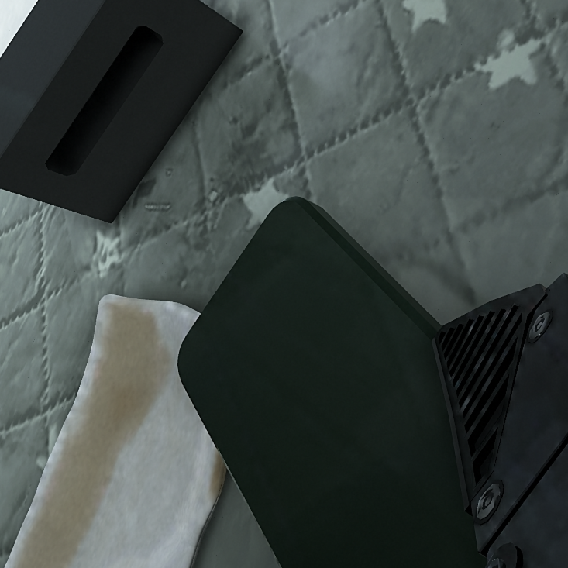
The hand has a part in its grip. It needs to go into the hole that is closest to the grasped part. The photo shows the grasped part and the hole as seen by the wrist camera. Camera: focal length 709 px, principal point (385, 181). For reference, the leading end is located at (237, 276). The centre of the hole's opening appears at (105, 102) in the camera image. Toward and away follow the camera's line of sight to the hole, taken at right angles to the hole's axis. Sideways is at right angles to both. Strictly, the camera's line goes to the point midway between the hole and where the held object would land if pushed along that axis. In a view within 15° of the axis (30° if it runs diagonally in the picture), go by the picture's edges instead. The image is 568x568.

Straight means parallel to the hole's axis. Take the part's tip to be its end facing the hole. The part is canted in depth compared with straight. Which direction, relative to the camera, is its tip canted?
Away from the camera
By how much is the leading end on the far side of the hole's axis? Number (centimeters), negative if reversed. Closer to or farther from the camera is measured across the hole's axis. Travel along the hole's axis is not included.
0.21
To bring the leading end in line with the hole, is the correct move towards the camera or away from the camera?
towards
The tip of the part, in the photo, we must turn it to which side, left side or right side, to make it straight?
left
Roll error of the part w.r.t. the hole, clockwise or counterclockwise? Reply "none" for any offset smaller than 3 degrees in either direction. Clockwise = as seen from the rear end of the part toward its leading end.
none
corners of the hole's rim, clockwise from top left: (139, 22), (167, 39), (72, 178), (42, 167)
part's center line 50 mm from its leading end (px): (315, 381)
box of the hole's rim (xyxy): [42, 22, 167, 178]
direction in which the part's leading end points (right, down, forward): [-0.55, -0.45, 0.70]
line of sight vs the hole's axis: 33 degrees
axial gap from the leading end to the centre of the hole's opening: 11.35 cm
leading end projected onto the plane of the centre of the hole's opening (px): (96, 115)
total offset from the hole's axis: 0.63 cm
